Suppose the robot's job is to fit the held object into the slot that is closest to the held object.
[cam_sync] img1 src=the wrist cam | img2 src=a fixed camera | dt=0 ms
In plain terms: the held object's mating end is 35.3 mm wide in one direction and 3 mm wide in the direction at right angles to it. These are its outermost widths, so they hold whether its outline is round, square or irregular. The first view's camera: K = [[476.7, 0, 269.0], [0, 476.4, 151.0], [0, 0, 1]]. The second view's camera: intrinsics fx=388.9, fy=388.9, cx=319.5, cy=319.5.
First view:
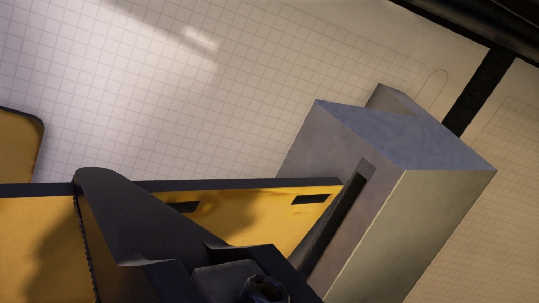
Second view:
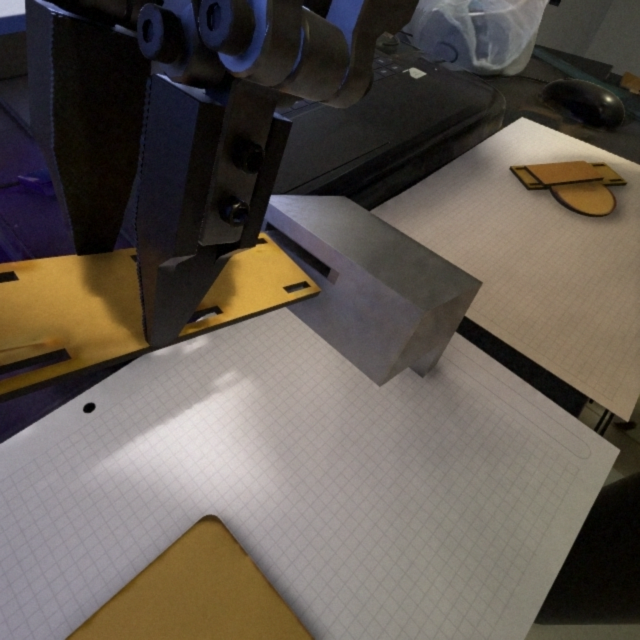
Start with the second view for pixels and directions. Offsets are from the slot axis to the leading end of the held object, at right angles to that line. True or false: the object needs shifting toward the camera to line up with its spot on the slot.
True
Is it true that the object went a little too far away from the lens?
Yes
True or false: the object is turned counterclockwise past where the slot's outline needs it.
False
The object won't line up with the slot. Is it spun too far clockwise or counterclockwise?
It's spun 9° too far clockwise.
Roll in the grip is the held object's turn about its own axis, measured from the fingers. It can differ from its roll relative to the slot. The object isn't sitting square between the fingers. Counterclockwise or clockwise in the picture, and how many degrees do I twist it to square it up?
Counterclockwise, 9°
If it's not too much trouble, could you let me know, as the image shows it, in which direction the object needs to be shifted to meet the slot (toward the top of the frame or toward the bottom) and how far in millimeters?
Toward the top of the frame, 5 mm
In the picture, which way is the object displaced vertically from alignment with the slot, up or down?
Down
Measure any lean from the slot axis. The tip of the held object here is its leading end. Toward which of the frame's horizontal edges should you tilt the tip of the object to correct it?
Toward the bottom edge
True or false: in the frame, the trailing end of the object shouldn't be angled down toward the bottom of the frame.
True
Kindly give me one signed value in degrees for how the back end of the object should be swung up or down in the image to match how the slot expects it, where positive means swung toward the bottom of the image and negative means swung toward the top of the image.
-2°
